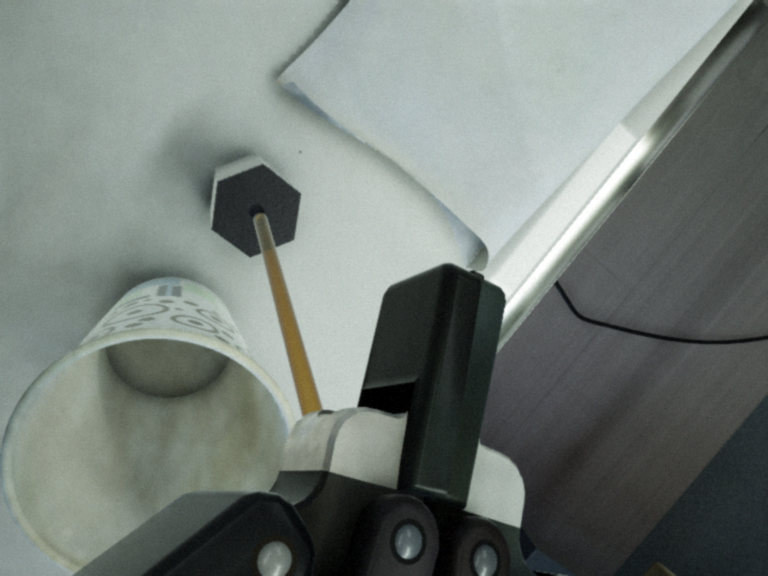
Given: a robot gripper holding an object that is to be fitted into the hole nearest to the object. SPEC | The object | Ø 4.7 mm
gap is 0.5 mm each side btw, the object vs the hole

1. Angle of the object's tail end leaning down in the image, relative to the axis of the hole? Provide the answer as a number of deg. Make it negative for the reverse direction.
12

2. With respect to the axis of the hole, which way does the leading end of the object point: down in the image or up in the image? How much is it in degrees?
up, 12 deg

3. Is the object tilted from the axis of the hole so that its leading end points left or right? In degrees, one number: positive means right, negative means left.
-1

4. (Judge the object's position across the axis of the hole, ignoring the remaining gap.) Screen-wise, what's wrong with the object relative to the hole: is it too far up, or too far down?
It's too far up on the screen.

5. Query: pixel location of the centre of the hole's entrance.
[256, 211]

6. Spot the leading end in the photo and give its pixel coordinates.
[260, 218]

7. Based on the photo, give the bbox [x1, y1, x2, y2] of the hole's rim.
[249, 204, 264, 218]

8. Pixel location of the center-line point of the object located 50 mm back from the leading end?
[277, 282]

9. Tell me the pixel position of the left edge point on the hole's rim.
[249, 211]

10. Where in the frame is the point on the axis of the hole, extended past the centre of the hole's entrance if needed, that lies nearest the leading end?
[262, 225]

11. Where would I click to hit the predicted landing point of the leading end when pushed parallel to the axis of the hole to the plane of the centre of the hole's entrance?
[254, 205]
